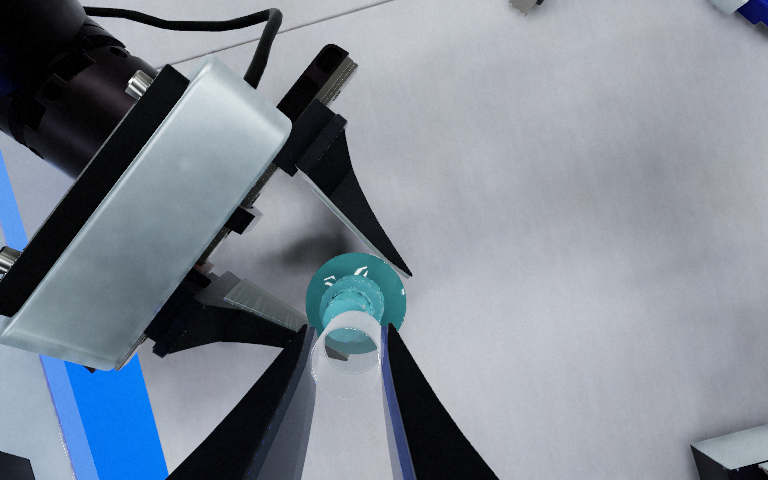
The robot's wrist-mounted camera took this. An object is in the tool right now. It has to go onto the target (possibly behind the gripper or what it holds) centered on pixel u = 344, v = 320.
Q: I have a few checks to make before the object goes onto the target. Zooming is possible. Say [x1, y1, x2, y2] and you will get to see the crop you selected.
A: [290, 250, 440, 400]
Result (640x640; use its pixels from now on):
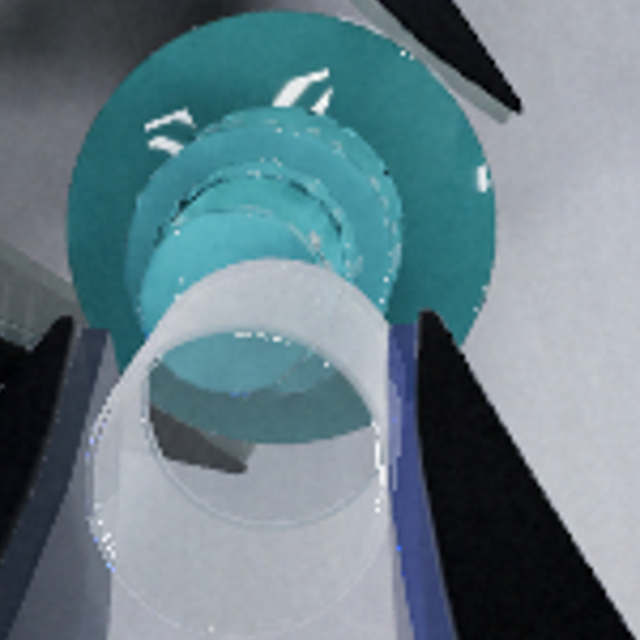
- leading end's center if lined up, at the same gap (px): (228, 306)
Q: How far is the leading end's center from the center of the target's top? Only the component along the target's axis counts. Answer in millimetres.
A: Can't tell exactly from nearly end-on: roughly 0 to 13 mm. A side view would help.
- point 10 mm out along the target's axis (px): (214, 327)
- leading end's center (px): (272, 393)
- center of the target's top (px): (231, 302)
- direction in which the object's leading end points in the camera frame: [0.01, 0.05, 1.00]
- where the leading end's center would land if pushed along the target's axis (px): (275, 387)
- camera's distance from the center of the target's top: 13.1 cm
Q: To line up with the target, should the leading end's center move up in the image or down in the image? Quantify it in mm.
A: up, 6.6 mm
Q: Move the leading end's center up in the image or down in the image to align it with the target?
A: up
